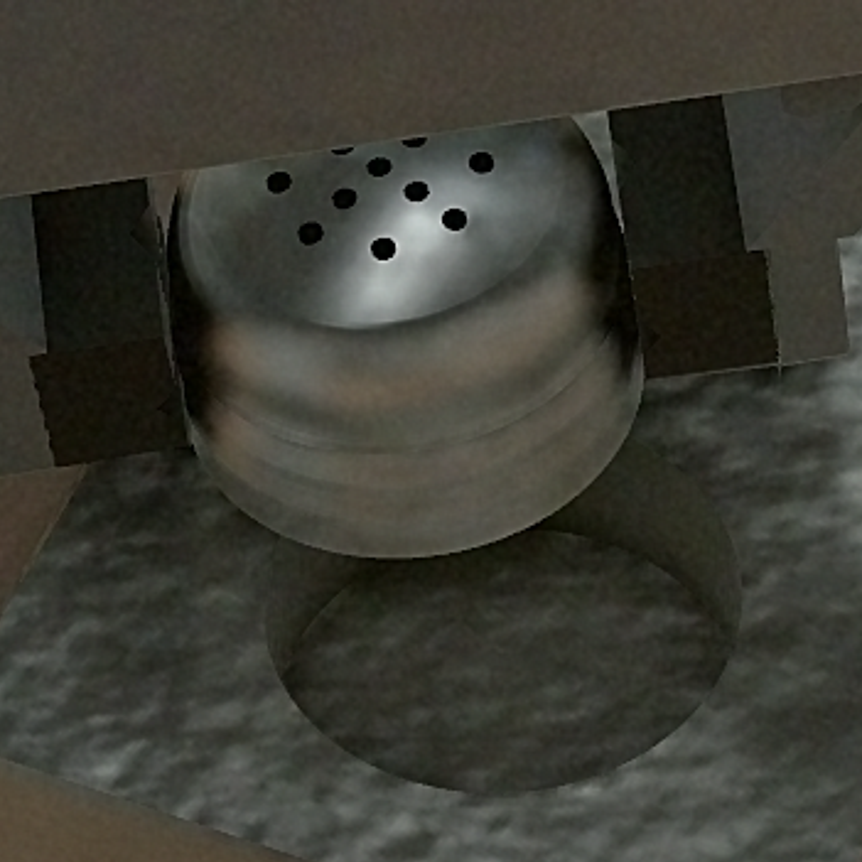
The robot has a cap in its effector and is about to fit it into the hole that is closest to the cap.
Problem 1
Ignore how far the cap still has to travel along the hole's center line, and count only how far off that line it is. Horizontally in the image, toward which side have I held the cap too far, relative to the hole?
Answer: The left.
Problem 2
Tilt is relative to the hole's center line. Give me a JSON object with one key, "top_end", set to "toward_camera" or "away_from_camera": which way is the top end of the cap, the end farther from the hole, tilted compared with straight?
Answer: {"top_end": "away_from_camera"}
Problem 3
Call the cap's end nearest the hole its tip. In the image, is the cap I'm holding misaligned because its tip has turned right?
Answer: Yes
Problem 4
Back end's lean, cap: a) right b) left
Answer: b
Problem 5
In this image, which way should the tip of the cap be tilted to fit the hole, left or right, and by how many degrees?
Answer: Left, 3 degrees
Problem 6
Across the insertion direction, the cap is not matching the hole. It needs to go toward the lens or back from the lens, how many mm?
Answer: Toward the lens, 18.4 mm.
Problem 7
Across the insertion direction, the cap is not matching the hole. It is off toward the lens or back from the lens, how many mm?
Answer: Back from the lens, 18.4 mm.
